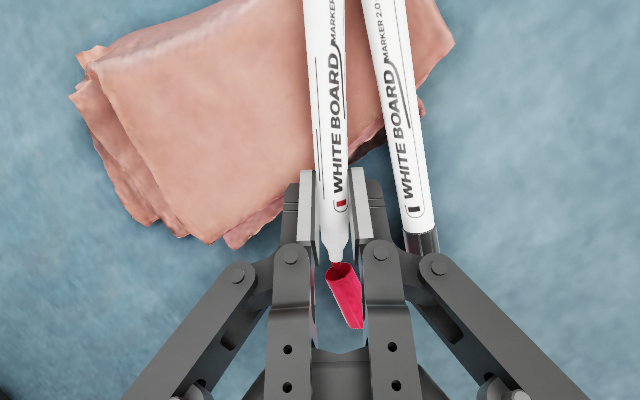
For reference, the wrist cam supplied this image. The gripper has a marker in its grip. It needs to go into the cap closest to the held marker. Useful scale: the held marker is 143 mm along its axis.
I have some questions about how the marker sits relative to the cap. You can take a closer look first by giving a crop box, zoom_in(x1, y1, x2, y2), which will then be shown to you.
zoom_in(280, 200, 380, 300)
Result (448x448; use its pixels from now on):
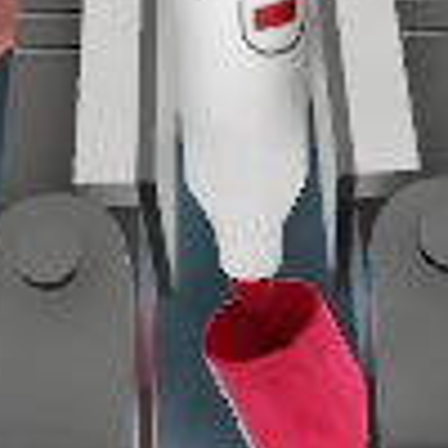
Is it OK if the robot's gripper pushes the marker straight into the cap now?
No. Swing the marker's rear end 20° to the left and 6° further from the camera, pivoting on its leading end. Then push it straight in.
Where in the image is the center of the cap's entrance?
(260, 321)
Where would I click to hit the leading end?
(252, 309)
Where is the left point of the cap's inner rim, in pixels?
(207, 348)
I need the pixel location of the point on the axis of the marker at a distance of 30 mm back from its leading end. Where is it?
(241, 64)
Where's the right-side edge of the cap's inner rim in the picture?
(312, 294)
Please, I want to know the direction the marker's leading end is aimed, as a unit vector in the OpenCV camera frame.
[0.06, 0.92, 0.38]
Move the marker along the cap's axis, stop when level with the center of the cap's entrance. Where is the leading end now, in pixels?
(258, 320)
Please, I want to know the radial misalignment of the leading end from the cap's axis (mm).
0 mm
